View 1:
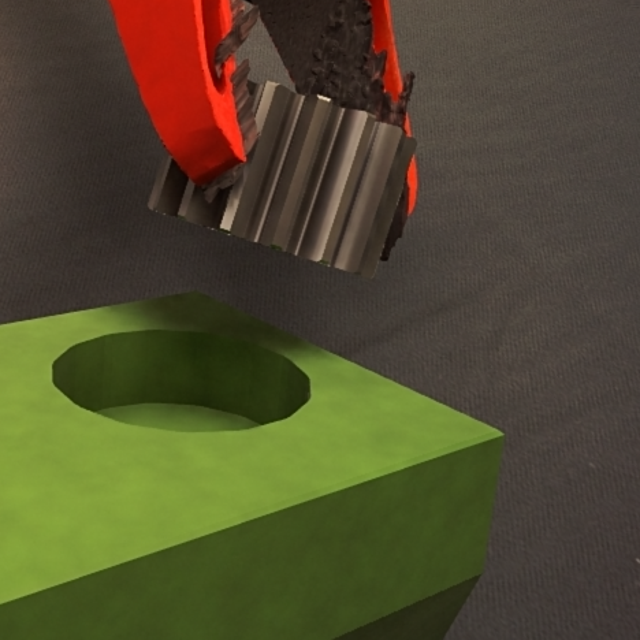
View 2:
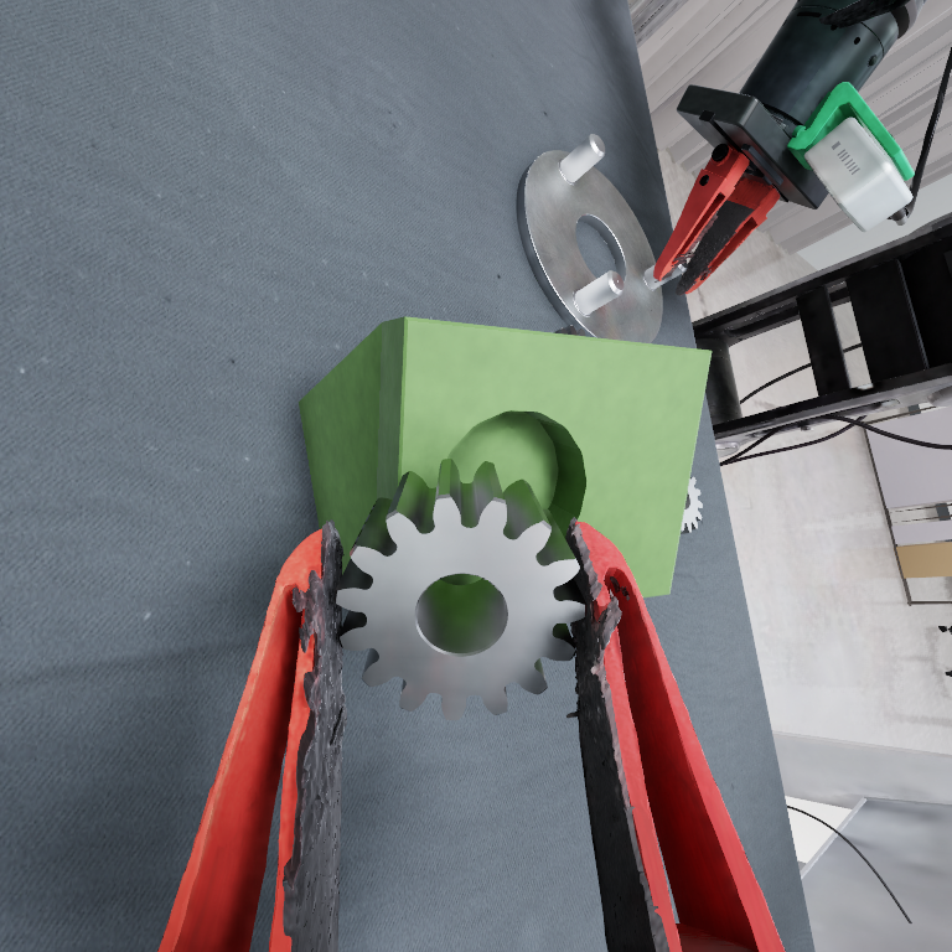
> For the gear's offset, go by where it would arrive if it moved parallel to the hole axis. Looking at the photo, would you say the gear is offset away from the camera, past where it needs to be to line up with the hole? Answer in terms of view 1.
Yes

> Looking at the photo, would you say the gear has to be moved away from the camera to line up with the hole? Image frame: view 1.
No

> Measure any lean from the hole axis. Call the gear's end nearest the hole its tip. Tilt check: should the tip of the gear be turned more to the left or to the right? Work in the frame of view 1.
right

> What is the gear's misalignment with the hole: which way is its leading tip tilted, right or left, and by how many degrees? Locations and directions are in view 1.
Left, 13 degrees

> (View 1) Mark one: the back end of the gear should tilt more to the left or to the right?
left

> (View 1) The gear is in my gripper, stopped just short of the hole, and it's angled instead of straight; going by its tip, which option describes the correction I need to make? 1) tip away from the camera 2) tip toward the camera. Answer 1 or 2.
1

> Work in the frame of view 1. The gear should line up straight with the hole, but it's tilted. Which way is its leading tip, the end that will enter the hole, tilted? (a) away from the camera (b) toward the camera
b

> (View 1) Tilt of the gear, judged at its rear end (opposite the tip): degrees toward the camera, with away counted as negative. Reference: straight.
-15°

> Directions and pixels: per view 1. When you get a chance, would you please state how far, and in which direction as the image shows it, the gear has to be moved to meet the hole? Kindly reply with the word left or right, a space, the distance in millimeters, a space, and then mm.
left 11.7 mm

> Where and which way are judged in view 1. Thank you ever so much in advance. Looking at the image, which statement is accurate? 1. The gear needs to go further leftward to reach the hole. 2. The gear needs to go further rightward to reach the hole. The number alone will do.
1
